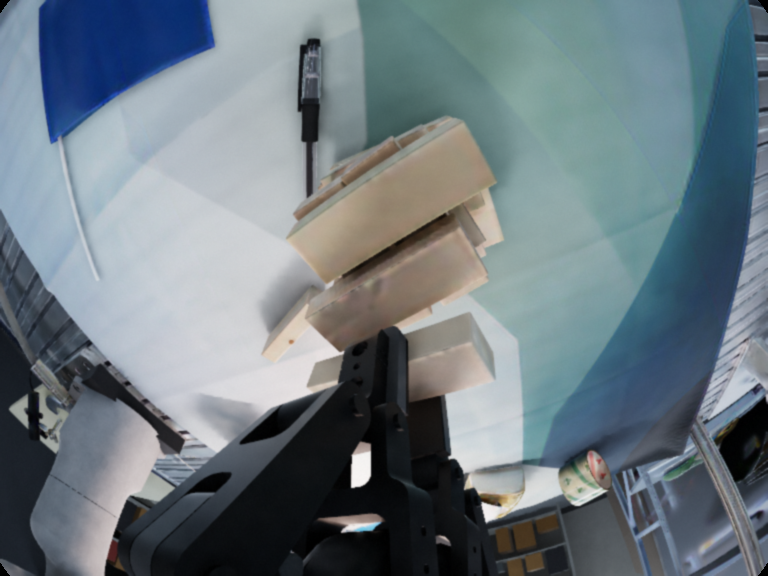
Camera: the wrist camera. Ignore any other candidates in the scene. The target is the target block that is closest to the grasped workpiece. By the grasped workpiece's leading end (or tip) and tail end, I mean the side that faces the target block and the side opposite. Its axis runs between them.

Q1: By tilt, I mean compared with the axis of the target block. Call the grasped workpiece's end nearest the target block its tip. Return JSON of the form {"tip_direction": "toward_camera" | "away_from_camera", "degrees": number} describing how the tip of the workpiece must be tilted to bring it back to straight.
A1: {"tip_direction": "away_from_camera", "degrees": 4}
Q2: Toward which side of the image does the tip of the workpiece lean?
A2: Right
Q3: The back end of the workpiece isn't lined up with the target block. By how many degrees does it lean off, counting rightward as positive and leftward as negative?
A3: -9°
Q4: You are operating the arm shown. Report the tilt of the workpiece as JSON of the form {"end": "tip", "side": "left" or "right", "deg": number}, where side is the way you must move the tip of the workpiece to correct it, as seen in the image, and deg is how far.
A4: {"end": "tip", "side": "left", "deg": 9}
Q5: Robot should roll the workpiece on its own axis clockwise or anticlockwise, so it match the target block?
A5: anticlockwise
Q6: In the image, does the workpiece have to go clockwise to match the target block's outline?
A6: No.
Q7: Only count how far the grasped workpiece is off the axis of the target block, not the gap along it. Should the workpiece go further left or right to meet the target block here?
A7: left
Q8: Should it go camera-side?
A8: Yes.
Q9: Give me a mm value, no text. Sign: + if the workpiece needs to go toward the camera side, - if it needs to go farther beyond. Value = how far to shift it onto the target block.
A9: 23.7
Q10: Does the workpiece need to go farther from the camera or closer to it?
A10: Closer to the camera, by 23.7 mm.
